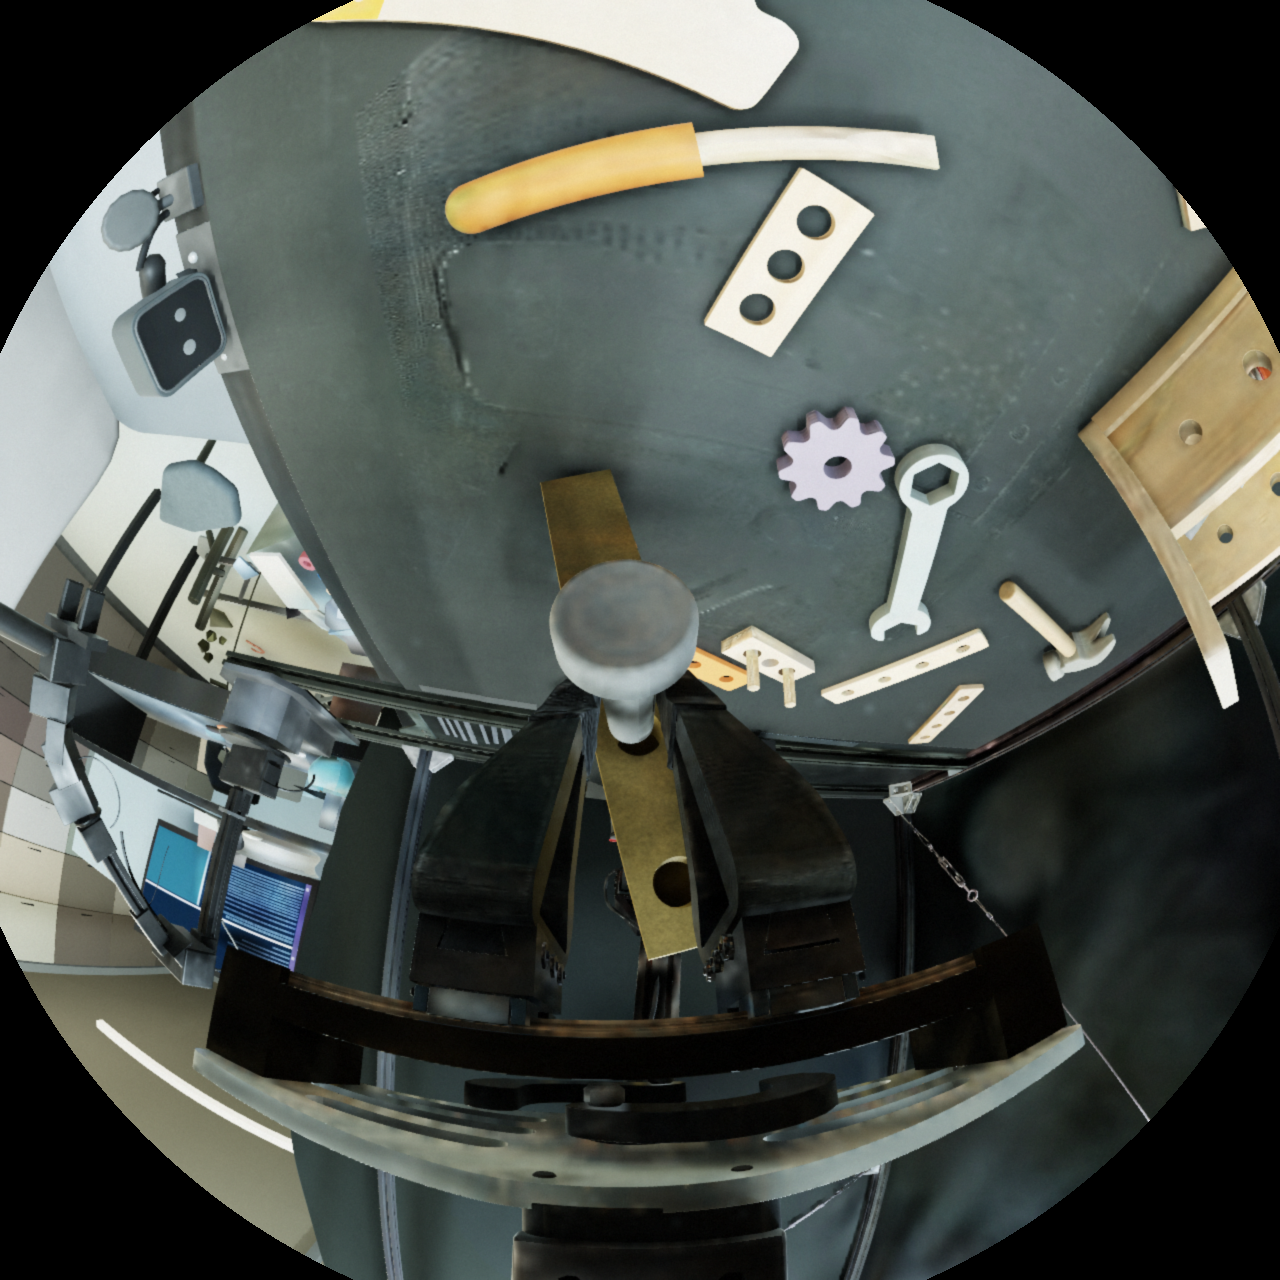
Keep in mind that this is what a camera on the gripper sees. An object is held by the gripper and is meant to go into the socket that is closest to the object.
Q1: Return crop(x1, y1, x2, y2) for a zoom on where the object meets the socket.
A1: crop(540, 600, 740, 800)
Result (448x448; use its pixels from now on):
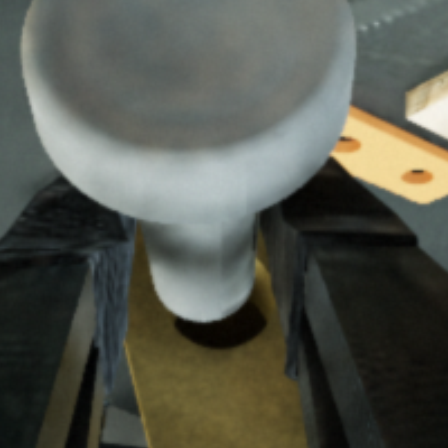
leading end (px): (203, 276)
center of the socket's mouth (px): (220, 296)
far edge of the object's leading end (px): (202, 231)
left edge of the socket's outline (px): (164, 298)
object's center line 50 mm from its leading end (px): (189, 58)
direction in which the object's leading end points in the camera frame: [0.01, 0.57, 0.82]
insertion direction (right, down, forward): [0.00, 0.51, 0.86]
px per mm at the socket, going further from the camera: 6.5
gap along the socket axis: 8 mm
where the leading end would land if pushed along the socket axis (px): (205, 295)
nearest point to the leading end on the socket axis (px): (219, 276)
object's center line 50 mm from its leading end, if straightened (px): (193, 89)
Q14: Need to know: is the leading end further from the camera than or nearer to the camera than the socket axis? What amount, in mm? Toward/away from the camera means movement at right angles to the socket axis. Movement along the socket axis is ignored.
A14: 0 mm
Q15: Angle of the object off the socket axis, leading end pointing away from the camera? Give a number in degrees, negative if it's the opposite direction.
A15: -4
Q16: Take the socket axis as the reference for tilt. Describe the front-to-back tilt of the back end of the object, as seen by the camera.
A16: Leaning away from the camera
